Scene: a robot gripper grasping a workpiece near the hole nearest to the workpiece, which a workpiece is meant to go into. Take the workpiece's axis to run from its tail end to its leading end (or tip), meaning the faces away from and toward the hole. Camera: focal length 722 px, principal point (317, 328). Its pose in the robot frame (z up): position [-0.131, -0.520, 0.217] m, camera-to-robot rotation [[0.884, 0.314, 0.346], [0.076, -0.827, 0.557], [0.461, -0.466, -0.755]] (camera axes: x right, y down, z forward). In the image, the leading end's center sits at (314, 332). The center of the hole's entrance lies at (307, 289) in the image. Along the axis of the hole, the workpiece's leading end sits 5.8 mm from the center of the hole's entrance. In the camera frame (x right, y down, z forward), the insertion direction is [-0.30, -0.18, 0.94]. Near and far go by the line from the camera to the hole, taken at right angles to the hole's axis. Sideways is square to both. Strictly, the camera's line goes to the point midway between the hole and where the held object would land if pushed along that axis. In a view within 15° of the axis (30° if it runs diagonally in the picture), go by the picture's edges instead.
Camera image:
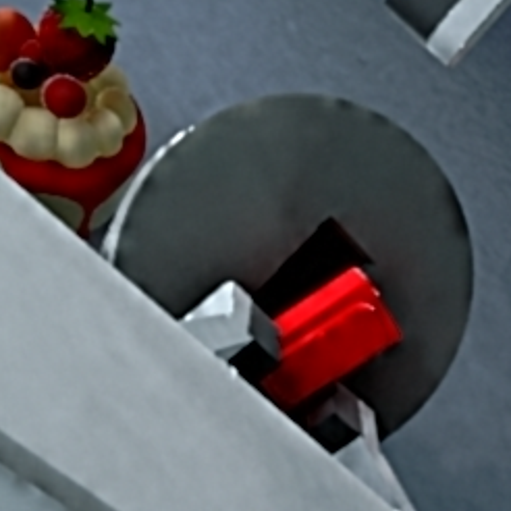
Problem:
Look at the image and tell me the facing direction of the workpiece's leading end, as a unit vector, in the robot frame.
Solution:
[0.01, 0.77, -0.63]

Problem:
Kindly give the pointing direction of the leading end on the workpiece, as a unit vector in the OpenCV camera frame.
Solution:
[-0.23, -0.34, 0.91]

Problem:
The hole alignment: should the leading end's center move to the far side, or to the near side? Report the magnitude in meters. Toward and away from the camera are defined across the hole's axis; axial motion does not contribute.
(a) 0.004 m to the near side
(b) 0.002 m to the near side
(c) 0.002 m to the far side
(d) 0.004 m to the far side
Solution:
a

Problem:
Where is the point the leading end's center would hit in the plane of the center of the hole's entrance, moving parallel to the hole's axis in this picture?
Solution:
(307, 328)

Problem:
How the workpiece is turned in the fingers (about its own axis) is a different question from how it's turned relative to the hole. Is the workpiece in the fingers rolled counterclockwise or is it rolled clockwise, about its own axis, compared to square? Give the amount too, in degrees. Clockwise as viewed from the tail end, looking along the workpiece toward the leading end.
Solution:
Clockwise, 12°

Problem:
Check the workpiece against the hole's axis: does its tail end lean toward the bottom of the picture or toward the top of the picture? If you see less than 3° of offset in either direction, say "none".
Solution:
Down

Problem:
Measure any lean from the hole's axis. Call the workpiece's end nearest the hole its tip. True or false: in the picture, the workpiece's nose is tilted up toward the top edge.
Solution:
True

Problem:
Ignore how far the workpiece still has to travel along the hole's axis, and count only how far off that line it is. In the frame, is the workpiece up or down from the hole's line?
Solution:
It's down from the line in the frame.

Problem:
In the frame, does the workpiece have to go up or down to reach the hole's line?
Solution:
It has to go up in the frame.

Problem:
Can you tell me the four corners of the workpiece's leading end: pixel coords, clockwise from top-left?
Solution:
(237, 344), (355, 266), (388, 321), (275, 396)

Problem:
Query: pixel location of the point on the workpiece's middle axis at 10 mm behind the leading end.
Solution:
(324, 348)

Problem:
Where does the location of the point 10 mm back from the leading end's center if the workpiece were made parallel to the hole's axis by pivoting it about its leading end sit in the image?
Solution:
(328, 341)

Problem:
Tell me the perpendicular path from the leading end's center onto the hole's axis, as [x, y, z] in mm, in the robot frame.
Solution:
[-3.3, 6.5, 5.5]

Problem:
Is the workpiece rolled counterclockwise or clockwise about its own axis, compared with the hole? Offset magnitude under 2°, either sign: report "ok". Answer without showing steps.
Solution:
Clockwise

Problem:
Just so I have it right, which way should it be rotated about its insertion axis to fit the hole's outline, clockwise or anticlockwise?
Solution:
Anticlockwise

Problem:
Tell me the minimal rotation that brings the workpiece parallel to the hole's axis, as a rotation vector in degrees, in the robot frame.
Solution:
[-10, 0, 0]

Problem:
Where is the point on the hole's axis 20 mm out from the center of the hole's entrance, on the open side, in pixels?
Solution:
(335, 302)
